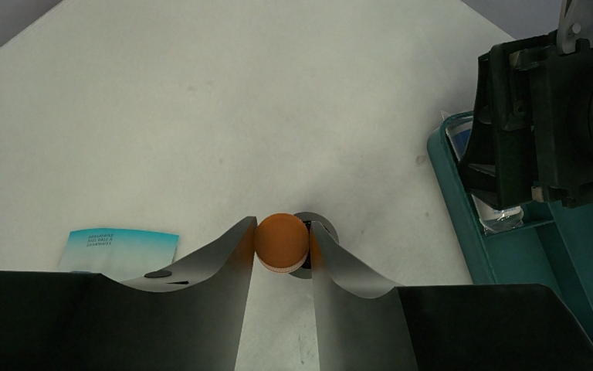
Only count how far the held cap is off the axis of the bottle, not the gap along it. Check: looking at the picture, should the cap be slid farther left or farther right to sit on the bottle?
Farther right
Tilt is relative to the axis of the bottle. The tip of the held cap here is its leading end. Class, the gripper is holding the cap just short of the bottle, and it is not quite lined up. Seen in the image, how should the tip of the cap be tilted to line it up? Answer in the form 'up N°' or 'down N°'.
up 12°
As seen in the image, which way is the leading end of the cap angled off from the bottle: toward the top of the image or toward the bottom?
bottom
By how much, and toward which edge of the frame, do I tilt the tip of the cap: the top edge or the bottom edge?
12° toward the top edge
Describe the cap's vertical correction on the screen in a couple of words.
Move it up
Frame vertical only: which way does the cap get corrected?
Toward the top
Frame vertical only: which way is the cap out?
Toward the bottom
